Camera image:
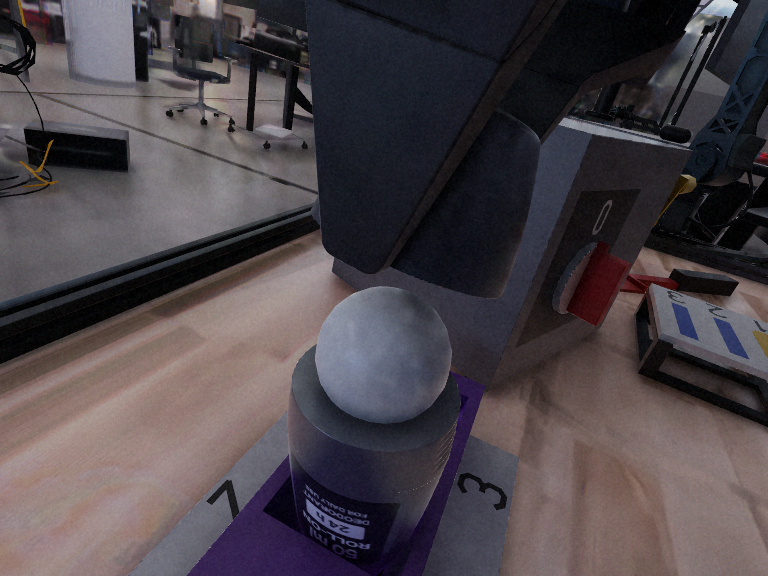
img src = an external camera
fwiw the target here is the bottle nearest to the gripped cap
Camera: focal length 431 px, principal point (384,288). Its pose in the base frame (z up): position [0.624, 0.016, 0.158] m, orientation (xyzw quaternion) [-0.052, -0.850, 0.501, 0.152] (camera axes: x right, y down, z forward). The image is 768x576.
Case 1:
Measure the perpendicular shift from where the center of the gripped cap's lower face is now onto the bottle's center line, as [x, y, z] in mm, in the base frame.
[-0.4, 0.5, 0.0]
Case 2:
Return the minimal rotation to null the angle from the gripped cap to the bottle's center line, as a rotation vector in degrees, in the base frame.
[-7, 13, 0]
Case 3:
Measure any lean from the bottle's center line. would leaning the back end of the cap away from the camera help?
no
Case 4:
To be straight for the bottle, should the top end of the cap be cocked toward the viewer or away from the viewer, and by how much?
Toward the viewer, 11.3°
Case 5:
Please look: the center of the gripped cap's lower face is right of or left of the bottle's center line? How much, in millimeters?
Left, 1 mm
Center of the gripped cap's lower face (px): (407,250)
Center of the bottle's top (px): (397,296)
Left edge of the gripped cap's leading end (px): (313,209)
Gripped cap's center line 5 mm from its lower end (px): (416,229)
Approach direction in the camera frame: [-0.21, 0.87, 0.45]
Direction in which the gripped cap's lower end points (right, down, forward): [-0.39, 0.88, 0.27]
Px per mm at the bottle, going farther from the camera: 2.0
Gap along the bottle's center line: 12 mm
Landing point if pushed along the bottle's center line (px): (395,295)
